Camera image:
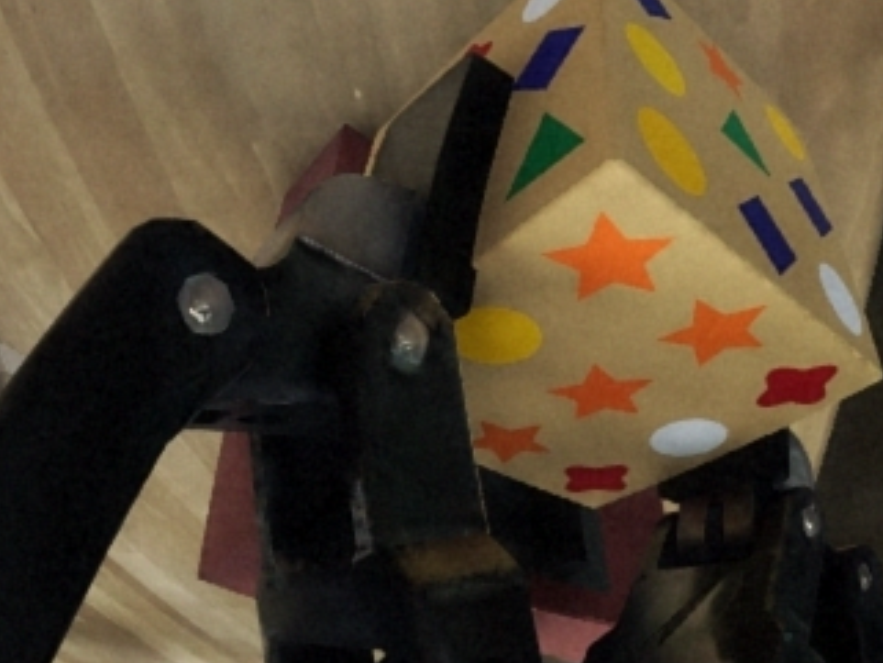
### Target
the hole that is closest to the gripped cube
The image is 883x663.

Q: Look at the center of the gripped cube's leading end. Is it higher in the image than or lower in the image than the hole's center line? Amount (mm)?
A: higher, 11.9 mm
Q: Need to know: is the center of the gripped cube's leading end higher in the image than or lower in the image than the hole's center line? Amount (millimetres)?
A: higher, 11.9 mm
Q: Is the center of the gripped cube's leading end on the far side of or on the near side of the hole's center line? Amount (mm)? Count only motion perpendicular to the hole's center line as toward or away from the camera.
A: near side, 10.9 mm
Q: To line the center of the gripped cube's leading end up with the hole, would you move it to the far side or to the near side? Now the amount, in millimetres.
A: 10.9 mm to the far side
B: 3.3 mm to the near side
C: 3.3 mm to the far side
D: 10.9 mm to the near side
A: A
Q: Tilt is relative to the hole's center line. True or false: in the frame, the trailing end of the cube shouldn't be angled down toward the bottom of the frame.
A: True
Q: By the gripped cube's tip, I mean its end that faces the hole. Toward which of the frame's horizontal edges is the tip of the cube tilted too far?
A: Toward the top edge
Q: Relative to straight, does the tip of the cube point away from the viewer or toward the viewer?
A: away
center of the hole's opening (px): (471, 405)
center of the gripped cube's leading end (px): (477, 319)
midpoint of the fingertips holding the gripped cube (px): (606, 189)
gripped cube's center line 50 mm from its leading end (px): (705, 163)
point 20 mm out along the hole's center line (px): (539, 354)
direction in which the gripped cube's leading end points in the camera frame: [-0.71, 0.51, 0.48]
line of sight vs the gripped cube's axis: 51°
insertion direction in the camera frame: [-0.71, 0.60, 0.37]
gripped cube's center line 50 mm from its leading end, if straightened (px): (697, 136)
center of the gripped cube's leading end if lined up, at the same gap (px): (543, 351)
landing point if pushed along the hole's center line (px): (406, 378)
